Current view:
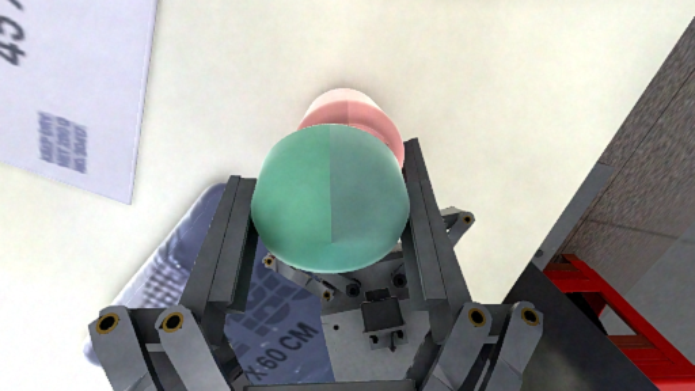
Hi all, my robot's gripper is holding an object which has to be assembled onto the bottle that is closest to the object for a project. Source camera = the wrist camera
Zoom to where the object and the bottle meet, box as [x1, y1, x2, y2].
[210, 40, 430, 260]
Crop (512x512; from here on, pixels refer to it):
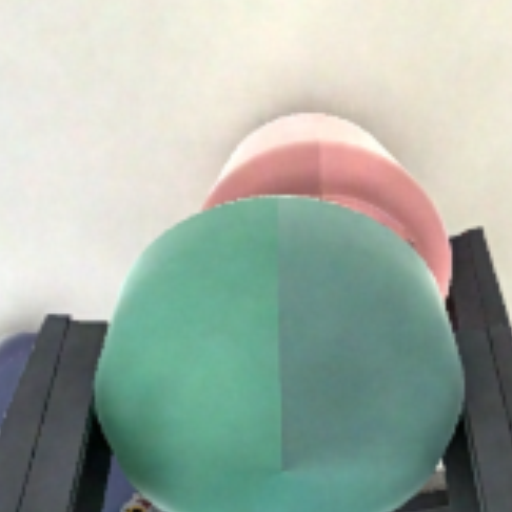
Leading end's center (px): (282, 336)
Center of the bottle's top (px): (323, 308)
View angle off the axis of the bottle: 21°
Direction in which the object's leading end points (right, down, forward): [-0.05, -0.62, 0.78]
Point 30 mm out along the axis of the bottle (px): (329, 358)
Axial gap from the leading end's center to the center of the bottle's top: 18.3 mm
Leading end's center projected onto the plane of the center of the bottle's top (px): (283, 307)
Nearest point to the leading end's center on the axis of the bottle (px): (326, 336)
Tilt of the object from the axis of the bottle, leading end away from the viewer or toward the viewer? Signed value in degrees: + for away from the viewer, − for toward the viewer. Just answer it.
-12
